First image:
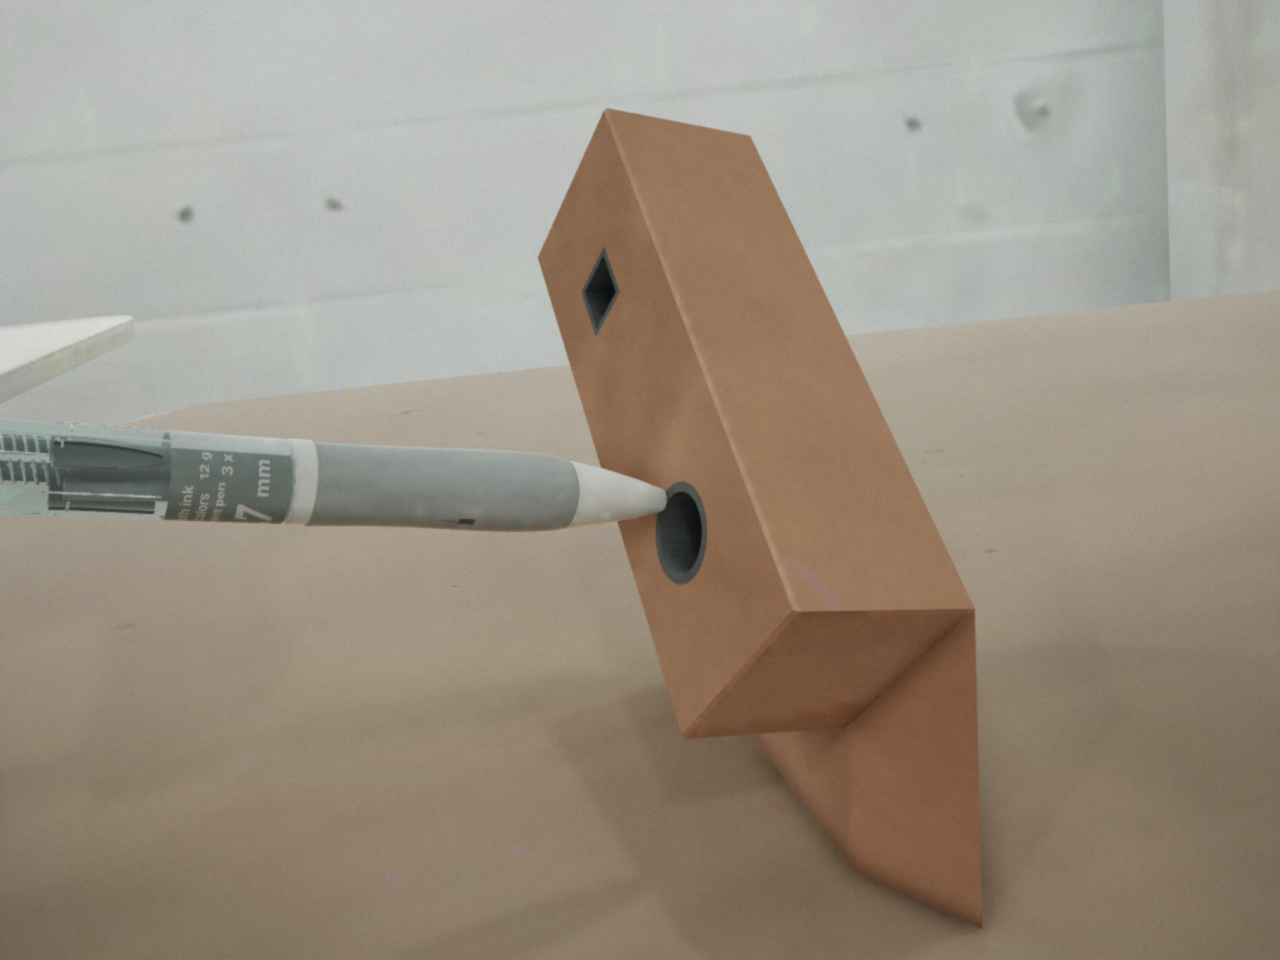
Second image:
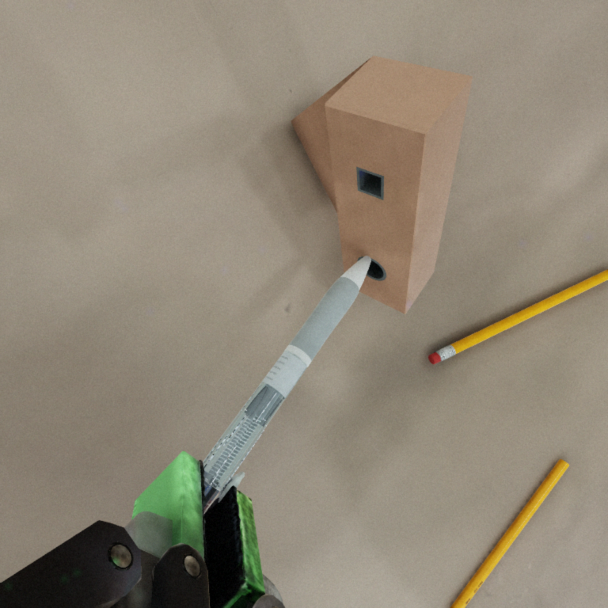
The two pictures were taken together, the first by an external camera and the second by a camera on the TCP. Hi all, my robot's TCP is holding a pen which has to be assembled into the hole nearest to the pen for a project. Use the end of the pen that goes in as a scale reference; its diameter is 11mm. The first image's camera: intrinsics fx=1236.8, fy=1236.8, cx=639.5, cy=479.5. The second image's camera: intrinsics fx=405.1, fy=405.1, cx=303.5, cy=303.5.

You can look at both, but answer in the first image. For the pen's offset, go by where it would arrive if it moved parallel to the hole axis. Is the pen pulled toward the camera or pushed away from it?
pushed
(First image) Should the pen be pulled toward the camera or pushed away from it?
pulled
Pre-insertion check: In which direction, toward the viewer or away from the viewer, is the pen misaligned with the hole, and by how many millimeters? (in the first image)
Away from the viewer, 5.2 mm
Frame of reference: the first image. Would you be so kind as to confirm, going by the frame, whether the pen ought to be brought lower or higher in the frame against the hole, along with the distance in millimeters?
Lower, 4.6 mm
